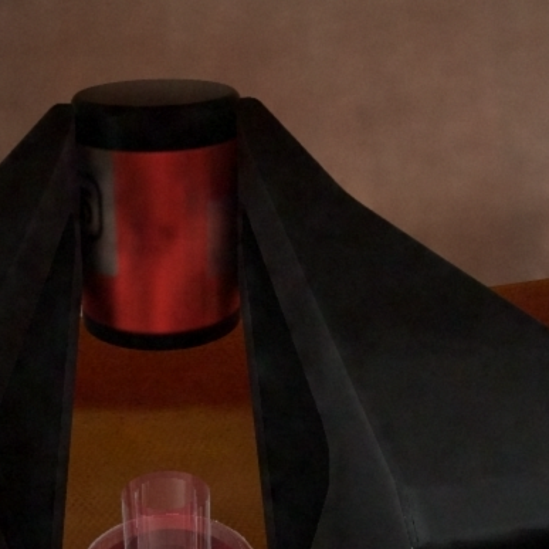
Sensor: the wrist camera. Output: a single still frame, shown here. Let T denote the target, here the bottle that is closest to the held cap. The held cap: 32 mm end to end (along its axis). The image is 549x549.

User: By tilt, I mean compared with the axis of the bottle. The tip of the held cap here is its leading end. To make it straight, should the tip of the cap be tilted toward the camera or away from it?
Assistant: The tip should be tilted 2° toward the camera.
